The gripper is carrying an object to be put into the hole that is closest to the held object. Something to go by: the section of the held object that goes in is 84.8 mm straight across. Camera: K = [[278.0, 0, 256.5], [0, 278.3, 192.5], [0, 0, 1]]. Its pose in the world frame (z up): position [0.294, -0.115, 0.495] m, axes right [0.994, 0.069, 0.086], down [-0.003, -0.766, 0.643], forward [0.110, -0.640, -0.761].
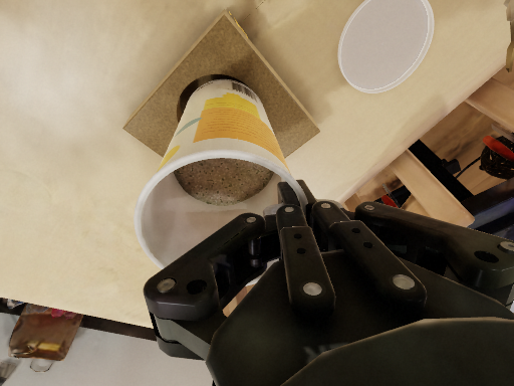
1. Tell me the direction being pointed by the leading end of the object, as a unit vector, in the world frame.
[0.00, -0.14, -0.99]
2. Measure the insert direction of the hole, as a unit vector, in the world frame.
[0.00, 0.00, -1.00]
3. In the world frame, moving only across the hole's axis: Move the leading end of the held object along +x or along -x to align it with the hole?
-x
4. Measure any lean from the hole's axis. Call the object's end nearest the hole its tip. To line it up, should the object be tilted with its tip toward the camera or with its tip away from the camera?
Tilt it 8° with its tip toward the camera.
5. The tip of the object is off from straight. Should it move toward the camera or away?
toward
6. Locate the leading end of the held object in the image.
[226, 122]
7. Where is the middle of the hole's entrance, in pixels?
[220, 118]
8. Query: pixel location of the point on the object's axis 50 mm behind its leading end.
[226, 140]
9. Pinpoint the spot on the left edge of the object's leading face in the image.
[184, 120]
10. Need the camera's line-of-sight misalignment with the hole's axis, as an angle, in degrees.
25 deg
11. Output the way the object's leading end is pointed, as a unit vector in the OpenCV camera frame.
[-0.09, -0.53, 0.84]
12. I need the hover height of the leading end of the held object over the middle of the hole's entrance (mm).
5.7 mm
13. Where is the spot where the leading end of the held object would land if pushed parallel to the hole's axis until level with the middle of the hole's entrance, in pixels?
[226, 119]
